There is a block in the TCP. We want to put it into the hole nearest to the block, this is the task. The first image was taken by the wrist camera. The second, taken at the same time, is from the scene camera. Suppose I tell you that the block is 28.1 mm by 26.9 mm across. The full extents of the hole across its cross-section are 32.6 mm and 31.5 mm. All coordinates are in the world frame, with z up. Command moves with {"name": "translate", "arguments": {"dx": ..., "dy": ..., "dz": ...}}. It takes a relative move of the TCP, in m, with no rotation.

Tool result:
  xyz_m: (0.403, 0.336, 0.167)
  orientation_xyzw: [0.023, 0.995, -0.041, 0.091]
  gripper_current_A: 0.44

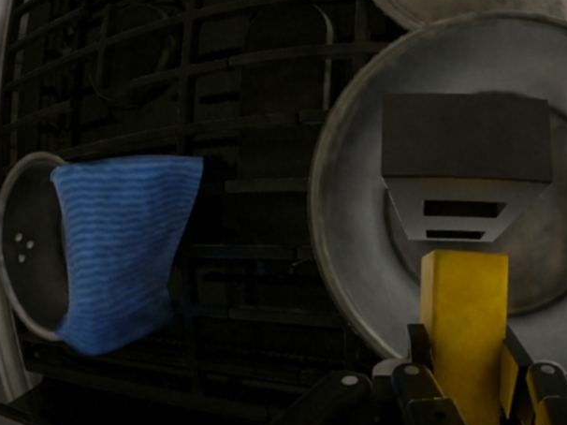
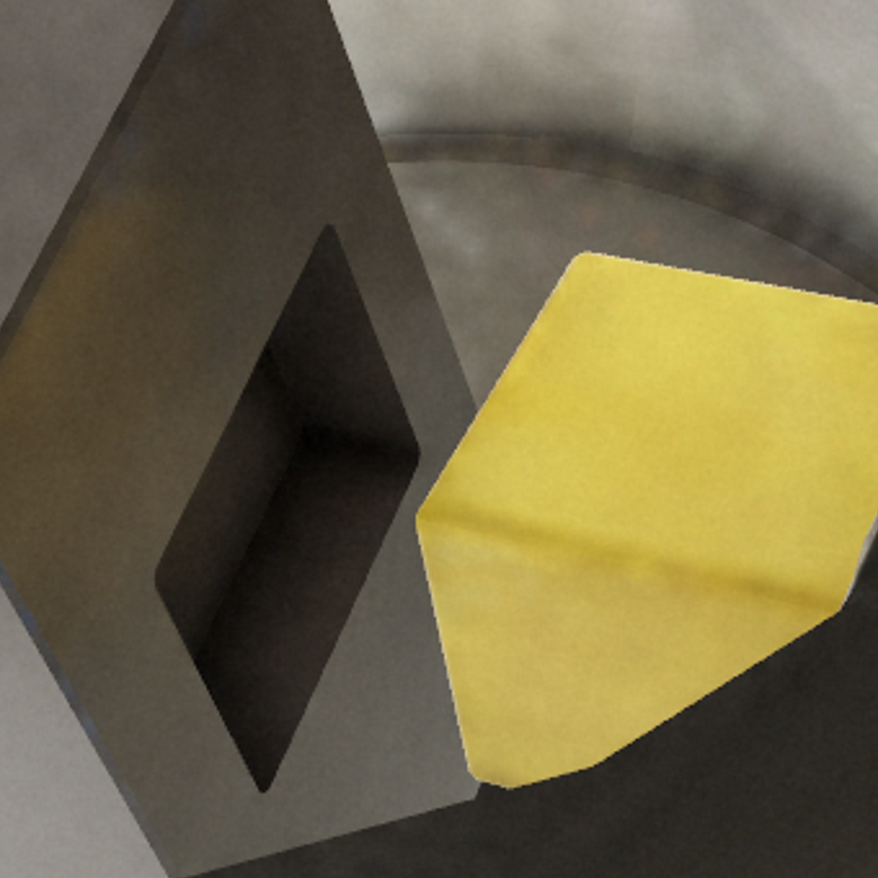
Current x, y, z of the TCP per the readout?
(0.403, 0.336, 0.167)
